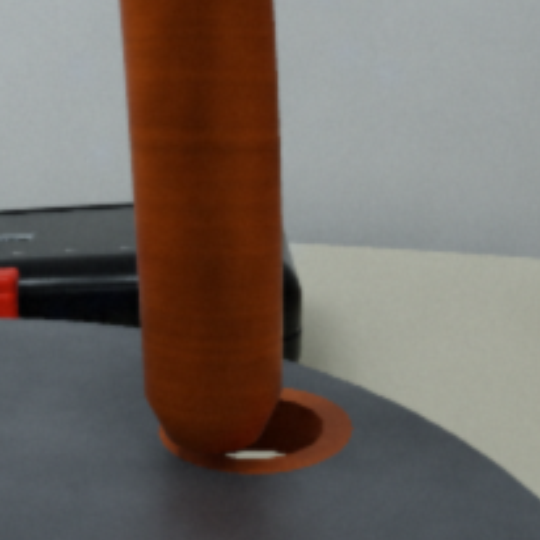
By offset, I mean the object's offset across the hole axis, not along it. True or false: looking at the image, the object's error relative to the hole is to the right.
False

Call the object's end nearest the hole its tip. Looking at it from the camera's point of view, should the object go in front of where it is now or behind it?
behind

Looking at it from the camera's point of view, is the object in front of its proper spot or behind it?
front

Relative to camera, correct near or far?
Far
